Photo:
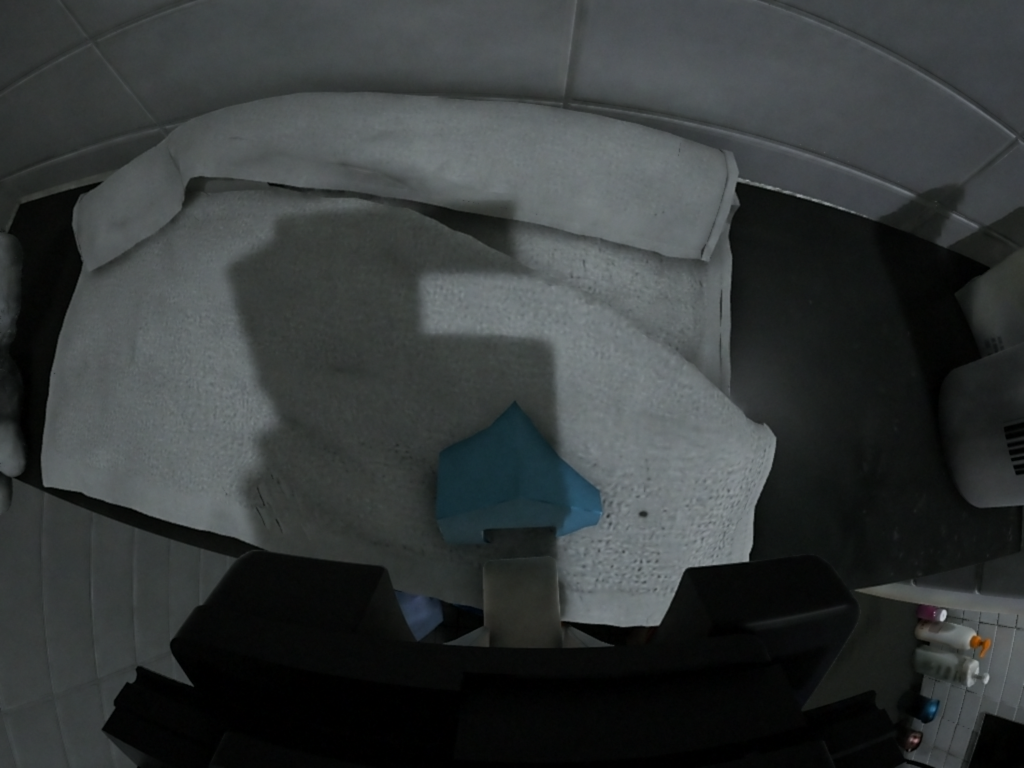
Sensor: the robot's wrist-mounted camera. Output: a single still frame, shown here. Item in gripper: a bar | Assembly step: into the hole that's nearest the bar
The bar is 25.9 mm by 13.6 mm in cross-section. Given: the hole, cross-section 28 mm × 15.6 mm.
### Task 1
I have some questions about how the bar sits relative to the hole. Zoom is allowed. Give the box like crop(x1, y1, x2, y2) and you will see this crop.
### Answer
crop(390, 510, 580, 700)
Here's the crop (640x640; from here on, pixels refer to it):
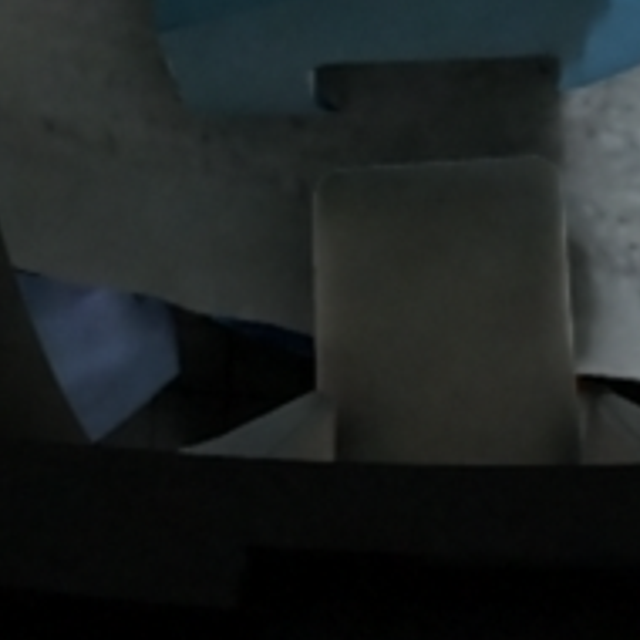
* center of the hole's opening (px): (435, 85)
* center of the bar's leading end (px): (440, 173)
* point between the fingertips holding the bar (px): (452, 427)
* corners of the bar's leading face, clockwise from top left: (314, 164), (551, 146), (558, 181), (335, 197)
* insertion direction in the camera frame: [-0.03, -0.77, 0.64]
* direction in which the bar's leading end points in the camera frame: [-0.03, -0.77, 0.63]
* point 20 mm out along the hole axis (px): (443, 256)
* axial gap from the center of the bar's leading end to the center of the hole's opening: 12 mm
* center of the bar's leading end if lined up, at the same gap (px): (439, 183)
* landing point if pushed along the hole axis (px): (435, 74)
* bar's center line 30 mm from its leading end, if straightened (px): (452, 449)
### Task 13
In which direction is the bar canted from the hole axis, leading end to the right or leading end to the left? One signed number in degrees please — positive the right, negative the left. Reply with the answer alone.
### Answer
0
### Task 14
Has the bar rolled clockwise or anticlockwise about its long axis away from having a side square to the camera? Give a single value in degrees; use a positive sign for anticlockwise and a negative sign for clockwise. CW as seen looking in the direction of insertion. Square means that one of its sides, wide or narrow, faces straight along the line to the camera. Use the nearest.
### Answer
+6
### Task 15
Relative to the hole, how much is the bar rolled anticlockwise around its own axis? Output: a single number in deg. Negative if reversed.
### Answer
+7
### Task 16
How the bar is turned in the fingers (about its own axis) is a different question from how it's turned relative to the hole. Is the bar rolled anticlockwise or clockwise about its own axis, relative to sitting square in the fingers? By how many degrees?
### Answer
anticlockwise, 7°
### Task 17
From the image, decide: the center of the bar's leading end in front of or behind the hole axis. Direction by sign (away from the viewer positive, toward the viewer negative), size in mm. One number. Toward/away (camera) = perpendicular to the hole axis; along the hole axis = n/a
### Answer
-3
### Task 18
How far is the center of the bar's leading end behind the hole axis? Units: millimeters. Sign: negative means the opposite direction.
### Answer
-3
